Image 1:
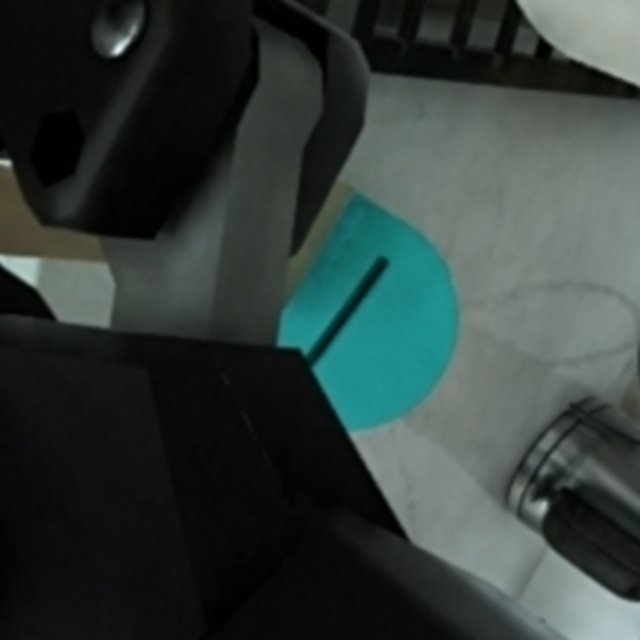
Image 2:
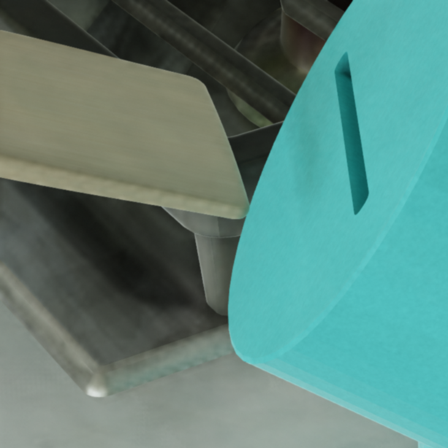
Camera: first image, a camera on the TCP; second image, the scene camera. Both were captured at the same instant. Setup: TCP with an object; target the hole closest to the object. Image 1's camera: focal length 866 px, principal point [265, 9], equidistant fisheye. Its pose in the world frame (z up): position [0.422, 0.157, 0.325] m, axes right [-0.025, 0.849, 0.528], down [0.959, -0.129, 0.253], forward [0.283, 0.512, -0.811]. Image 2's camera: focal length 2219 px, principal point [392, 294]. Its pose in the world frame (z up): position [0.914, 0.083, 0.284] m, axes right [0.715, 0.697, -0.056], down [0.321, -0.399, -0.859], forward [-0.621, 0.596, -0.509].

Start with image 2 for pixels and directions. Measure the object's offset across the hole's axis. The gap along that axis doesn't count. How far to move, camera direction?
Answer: 26 mm toward the camera.
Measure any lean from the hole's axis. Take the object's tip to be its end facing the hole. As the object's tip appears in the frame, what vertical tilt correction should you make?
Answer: Tip tilted down
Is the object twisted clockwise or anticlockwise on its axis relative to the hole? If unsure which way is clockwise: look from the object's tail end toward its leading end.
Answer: anticlockwise
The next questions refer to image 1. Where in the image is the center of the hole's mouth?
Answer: [340, 318]
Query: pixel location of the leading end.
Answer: [318, 249]
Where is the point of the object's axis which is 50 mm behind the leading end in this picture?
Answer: [260, 243]
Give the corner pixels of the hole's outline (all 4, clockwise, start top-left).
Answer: [380, 254], [390, 261], [301, 381], [291, 374]
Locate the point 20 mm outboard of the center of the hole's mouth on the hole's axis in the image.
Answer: [334, 321]
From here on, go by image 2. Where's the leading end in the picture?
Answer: [229, 147]
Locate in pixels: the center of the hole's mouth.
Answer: [350, 128]
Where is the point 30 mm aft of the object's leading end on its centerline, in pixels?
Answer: [82, 118]
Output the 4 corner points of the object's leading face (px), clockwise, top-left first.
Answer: [210, 84], [255, 204], [250, 217], [206, 97]
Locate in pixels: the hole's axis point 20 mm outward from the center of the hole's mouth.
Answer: [258, 81]
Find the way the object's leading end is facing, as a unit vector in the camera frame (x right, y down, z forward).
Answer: [0.92, 0.17, 0.35]
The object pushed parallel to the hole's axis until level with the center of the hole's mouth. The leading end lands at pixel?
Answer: [286, 175]
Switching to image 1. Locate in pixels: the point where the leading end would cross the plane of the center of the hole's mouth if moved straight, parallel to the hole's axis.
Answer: [323, 250]
